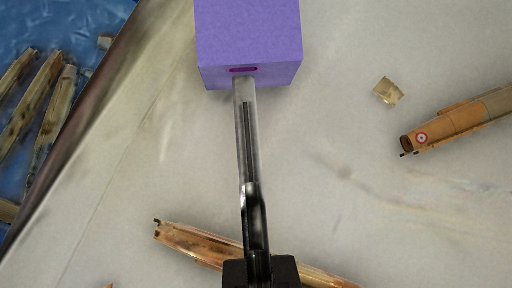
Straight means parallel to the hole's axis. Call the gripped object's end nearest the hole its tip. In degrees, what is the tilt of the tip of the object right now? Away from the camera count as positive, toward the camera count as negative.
+17°
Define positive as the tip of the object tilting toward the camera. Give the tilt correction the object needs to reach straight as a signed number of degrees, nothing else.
17
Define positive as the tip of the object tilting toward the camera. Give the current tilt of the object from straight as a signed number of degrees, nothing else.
-17
